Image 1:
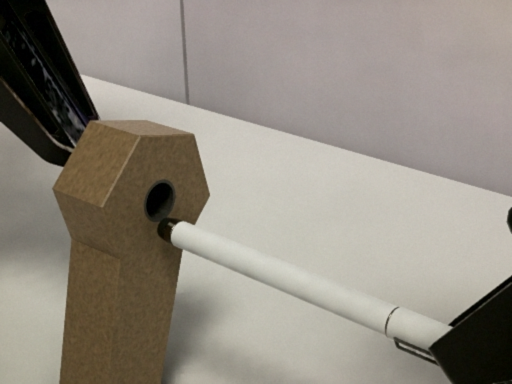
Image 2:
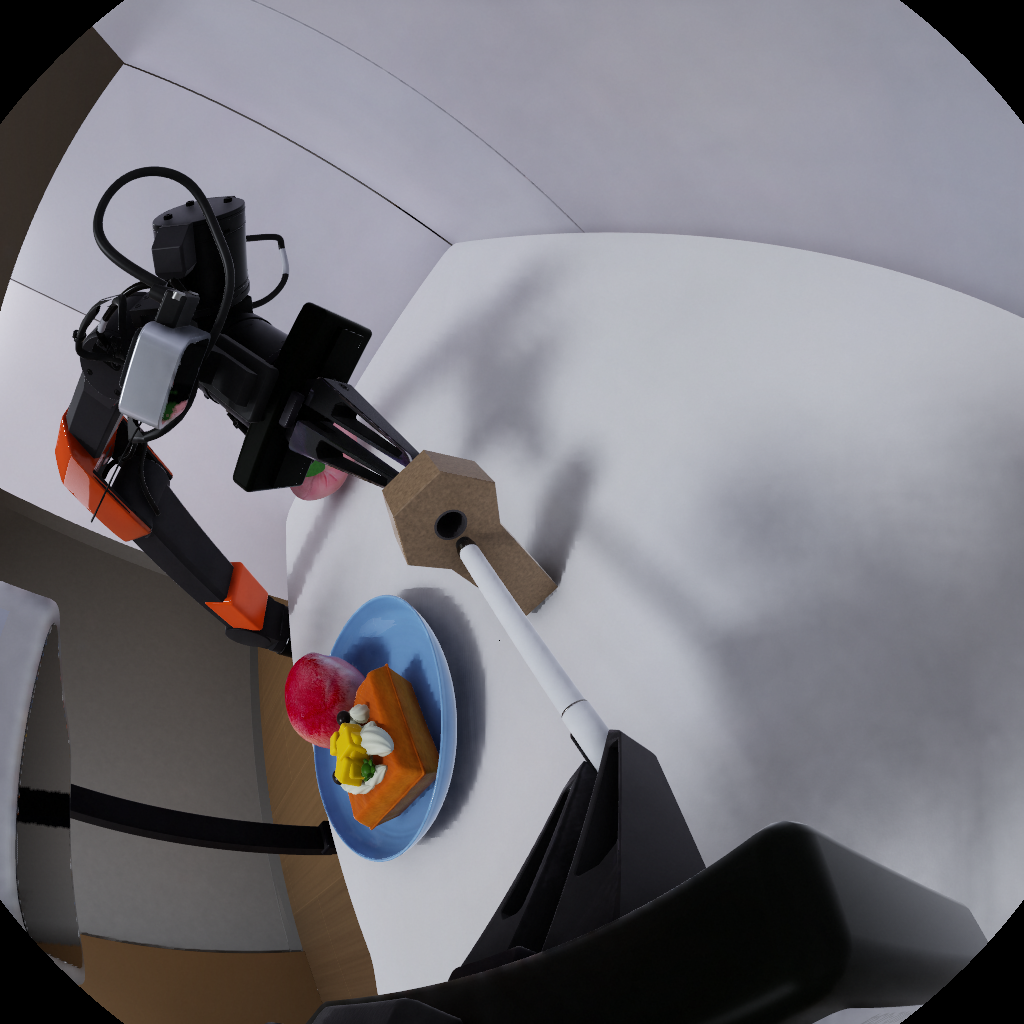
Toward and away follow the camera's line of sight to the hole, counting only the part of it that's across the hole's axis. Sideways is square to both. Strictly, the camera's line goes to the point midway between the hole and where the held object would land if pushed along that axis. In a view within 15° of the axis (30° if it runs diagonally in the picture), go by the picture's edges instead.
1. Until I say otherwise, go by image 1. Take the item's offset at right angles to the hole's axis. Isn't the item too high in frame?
No
